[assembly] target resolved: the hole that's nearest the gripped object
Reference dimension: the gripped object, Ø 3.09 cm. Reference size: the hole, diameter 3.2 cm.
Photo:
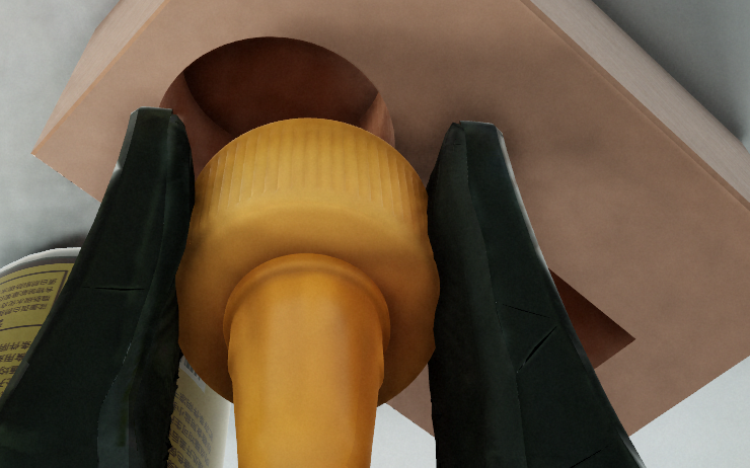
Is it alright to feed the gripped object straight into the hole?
No. Tilt the gripped object's rear end 4° away from the camera, pivoting on its leading end. Move the gripped object 5 mm left and 5 mm toward the camera. Then guide it straight in.

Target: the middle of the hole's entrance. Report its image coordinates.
(273, 147)

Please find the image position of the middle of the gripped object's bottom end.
(308, 228)

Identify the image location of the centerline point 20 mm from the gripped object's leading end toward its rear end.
(306, 323)

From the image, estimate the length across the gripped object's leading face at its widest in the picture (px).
247

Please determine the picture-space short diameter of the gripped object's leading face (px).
212

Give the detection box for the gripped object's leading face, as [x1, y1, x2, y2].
[186, 116, 432, 329]

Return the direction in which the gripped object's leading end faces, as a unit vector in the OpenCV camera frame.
[0.02, -0.44, 0.90]

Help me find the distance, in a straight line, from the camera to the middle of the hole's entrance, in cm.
13.6 cm

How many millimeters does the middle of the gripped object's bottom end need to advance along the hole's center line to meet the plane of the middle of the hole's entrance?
11 mm

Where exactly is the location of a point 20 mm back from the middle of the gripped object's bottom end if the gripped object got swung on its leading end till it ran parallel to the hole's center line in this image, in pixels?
(304, 332)

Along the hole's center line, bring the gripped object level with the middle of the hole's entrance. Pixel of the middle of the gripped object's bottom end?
(310, 180)
